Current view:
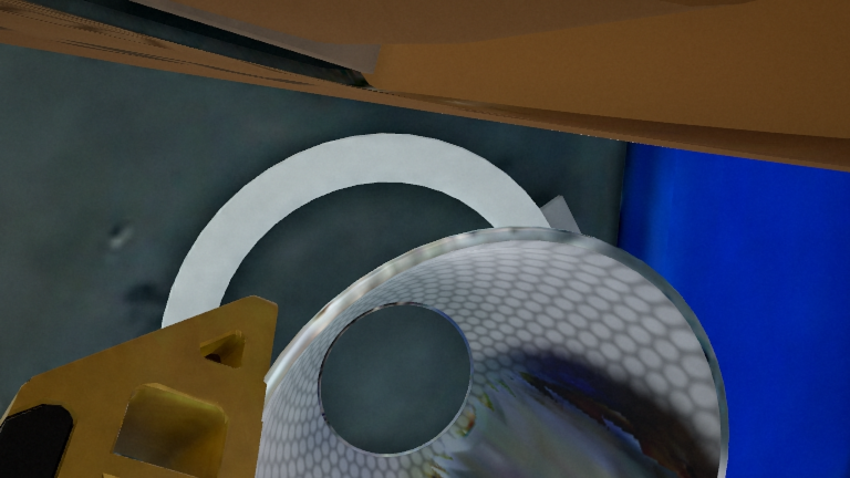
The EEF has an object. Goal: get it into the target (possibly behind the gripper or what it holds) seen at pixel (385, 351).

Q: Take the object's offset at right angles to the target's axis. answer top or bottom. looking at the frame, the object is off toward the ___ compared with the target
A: top

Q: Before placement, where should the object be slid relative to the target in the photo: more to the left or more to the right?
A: It should be slid more to the right.

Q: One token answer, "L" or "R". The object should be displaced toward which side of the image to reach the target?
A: R

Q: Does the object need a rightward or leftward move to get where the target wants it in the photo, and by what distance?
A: Rightward, 3.7 mm
